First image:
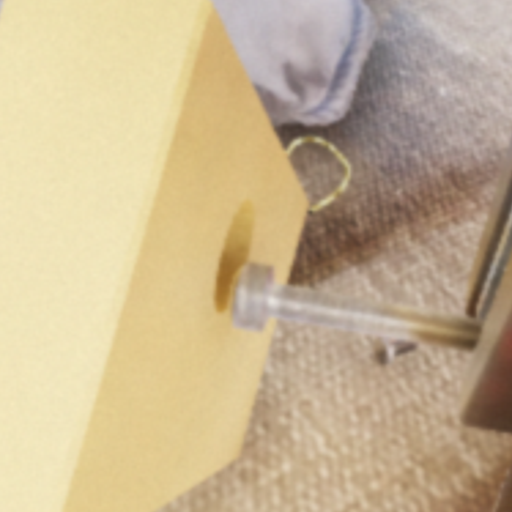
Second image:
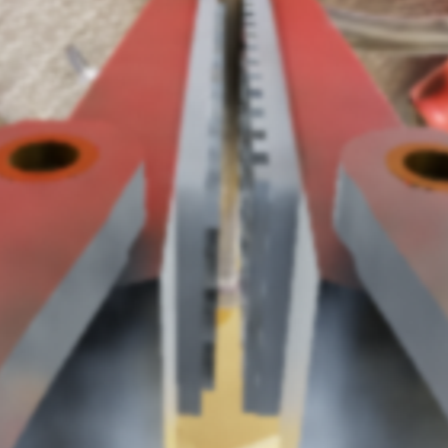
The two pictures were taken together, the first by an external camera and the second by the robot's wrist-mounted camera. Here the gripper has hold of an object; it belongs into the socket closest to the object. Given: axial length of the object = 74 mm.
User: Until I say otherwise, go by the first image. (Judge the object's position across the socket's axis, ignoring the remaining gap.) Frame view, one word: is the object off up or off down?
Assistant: down
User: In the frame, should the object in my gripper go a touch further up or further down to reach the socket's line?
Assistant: up
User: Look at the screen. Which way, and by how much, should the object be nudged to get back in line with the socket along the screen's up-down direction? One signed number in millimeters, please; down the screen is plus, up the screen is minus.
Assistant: -3.9 mm
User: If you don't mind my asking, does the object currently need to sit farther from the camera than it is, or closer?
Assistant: farther
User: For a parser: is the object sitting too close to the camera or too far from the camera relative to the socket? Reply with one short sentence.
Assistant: It is too close to the camera.
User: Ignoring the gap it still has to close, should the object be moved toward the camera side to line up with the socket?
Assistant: No
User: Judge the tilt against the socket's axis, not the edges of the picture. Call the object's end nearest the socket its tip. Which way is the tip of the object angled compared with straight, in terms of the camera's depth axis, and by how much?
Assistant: Toward the camera, 3.2°
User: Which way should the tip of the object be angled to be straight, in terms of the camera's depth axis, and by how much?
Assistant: Away from the camera, 3.2°
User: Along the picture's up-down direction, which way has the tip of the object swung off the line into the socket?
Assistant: Downward
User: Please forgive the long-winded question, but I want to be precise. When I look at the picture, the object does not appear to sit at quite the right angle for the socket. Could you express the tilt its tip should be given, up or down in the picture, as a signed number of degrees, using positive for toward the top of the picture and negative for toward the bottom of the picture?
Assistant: +5.0°
